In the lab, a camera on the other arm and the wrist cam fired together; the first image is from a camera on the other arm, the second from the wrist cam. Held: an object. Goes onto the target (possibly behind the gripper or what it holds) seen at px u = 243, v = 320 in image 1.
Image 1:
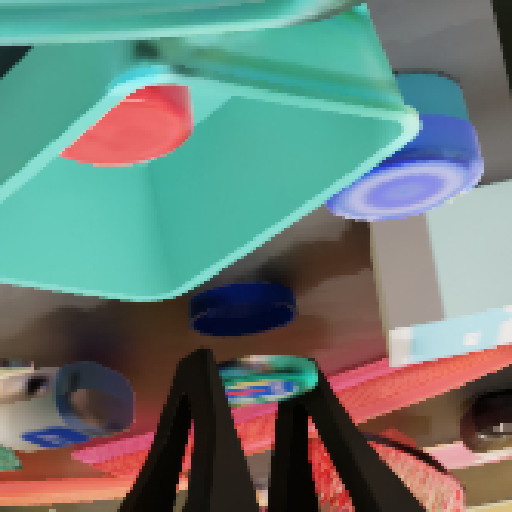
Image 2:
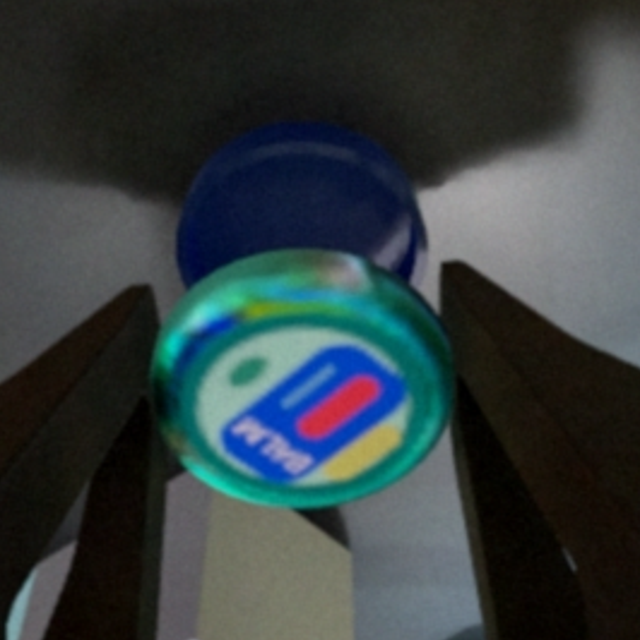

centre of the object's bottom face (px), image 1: (256, 372)
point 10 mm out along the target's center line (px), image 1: (246, 347)
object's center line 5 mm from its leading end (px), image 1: (257, 387)
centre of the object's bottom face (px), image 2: (302, 375)
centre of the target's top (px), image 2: (301, 255)
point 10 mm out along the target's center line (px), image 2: (300, 298)
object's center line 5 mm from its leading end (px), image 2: (303, 402)
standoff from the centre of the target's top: 20 mm
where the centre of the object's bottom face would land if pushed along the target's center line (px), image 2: (305, 280)
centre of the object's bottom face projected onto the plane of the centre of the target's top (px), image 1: (249, 316)

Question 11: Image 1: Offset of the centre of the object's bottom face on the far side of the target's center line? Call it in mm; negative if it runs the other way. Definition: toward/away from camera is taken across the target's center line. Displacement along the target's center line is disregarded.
-4

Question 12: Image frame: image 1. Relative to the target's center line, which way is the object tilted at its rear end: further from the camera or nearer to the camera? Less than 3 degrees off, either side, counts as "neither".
neither

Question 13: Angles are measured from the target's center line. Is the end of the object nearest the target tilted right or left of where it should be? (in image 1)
right

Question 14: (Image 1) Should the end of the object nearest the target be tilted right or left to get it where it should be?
left

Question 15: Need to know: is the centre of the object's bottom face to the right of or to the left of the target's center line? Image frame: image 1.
right

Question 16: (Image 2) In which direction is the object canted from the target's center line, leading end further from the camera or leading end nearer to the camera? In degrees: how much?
1 degree further
